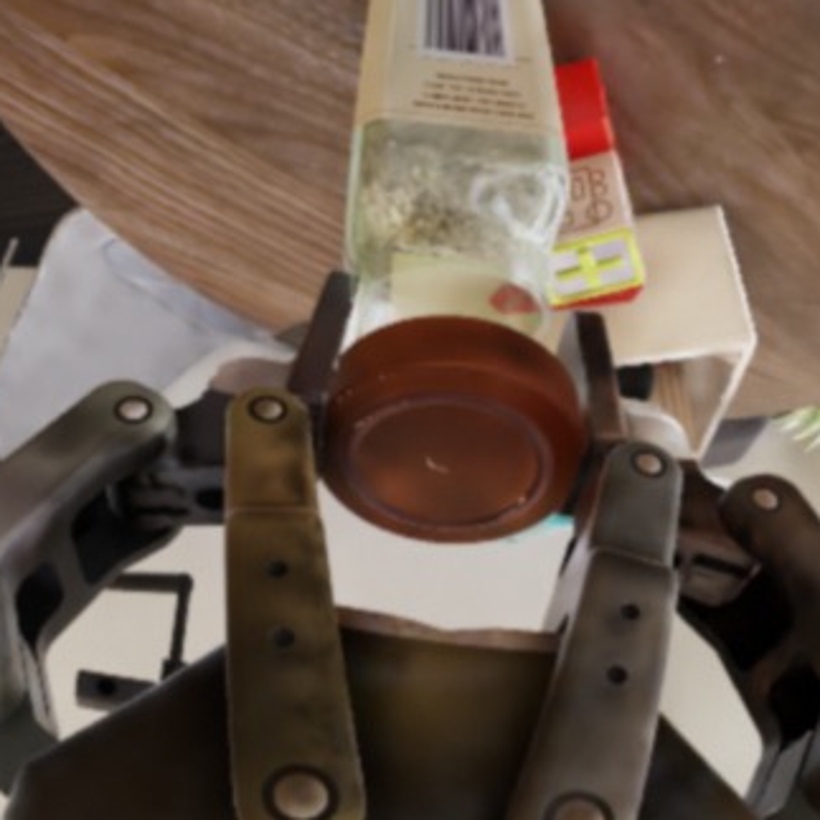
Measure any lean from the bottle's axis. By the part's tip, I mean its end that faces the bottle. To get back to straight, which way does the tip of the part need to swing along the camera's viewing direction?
Toward the camera
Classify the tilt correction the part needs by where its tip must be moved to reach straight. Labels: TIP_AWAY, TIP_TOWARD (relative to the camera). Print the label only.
TIP_TOWARD
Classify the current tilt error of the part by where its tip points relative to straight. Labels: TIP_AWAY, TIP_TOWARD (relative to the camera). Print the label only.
TIP_AWAY
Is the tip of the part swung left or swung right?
It's swung right.
